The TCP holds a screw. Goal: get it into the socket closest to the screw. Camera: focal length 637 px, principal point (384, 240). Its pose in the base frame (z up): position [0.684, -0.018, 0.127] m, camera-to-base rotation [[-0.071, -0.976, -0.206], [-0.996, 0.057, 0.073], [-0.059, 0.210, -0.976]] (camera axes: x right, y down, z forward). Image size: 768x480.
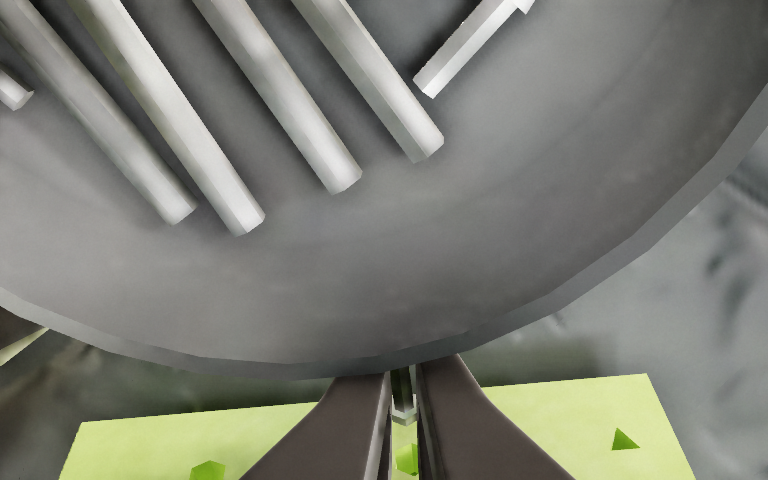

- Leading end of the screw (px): (405, 414)
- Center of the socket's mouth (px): (412, 459)
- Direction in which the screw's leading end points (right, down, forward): [0.11, 0.79, 0.60]
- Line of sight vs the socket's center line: 33°
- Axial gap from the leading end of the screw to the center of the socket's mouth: 10 mm
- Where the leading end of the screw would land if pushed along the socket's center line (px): (409, 445)

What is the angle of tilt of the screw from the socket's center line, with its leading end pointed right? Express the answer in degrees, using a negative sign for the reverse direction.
+1

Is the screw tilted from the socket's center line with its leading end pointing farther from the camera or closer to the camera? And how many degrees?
Closer, 1°

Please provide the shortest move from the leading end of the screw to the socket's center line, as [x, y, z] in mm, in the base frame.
[-1.3, -0.7, 2.7]

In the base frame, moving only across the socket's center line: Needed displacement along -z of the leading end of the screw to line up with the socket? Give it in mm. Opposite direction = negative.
-3

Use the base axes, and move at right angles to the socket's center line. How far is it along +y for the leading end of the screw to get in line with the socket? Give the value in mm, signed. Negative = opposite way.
-1

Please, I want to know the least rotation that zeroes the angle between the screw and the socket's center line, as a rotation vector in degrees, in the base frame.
[1, -1, -1]

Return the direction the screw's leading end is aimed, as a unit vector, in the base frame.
[-0.91, -0.02, -0.42]

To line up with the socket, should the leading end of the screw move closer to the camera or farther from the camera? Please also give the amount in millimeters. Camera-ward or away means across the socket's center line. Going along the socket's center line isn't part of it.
Closer, 3 mm

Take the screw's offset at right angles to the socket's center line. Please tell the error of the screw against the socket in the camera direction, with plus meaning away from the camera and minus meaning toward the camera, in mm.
+3 mm
